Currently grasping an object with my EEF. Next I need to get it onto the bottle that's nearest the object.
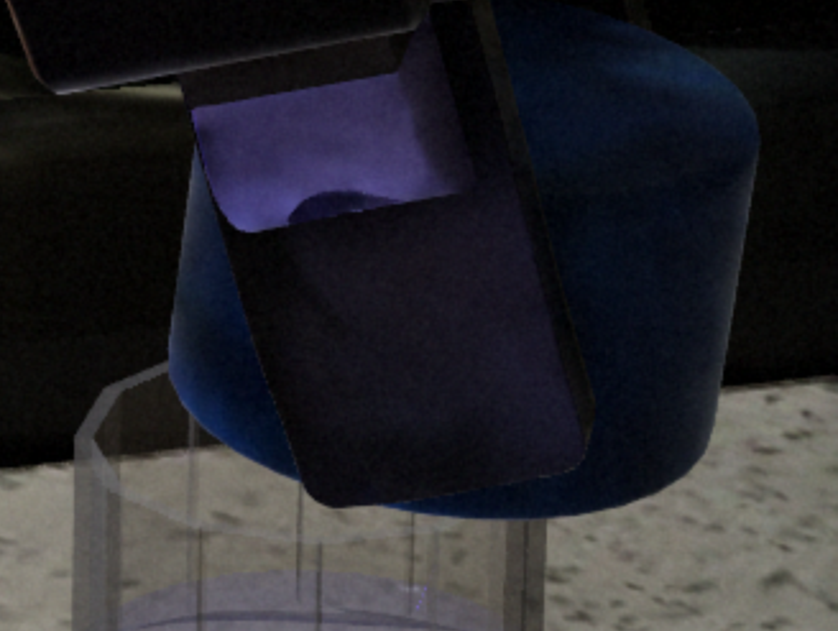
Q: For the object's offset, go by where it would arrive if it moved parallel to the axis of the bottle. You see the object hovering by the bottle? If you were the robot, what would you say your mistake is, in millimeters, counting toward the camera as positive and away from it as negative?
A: -1 mm

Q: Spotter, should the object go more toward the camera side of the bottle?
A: Yes

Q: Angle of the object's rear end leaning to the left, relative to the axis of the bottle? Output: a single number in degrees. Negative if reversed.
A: -6

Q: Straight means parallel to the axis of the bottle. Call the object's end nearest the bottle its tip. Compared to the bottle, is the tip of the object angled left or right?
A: Left.

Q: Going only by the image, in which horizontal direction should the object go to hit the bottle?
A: Leftward

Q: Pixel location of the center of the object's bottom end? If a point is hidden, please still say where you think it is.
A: [437, 405]

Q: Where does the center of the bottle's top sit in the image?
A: [311, 440]

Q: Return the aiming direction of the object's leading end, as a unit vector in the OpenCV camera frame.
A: [-0.10, 0.92, 0.39]

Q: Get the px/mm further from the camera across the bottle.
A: 5.6

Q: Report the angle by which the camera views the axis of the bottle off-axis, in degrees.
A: 65°

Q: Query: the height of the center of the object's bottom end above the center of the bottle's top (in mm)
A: 3 mm

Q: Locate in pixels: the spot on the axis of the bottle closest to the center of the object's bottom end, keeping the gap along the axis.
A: [312, 409]

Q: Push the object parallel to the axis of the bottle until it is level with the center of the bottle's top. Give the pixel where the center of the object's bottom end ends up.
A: [436, 436]

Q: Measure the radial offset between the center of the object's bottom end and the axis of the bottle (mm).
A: 10 mm
